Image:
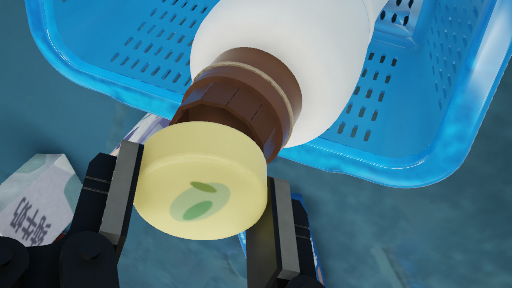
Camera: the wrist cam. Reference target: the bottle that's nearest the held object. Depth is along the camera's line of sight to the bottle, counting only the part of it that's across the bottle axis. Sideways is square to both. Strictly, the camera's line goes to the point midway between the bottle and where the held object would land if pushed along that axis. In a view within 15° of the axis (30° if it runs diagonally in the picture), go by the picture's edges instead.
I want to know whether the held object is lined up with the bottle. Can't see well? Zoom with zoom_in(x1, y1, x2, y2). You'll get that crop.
zoom_in(90, 10, 330, 250)
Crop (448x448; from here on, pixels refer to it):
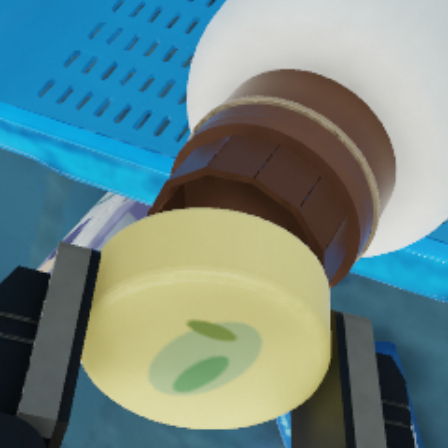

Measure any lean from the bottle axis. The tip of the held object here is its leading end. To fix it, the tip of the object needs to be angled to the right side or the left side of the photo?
It needs to be angled to the right side.

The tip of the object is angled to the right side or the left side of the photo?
It is angled to the left side.

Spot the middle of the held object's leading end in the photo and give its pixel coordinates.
(210,290)

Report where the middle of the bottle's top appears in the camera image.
(234,252)

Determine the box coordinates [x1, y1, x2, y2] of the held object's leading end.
[90, 203, 329, 364]

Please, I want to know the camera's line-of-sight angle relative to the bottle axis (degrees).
44°

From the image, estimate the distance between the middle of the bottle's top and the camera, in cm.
18.6 cm

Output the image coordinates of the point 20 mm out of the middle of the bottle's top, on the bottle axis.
(183,322)

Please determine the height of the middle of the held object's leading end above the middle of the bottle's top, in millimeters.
10.9 mm

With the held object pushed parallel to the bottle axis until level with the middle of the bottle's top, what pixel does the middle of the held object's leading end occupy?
(237,253)
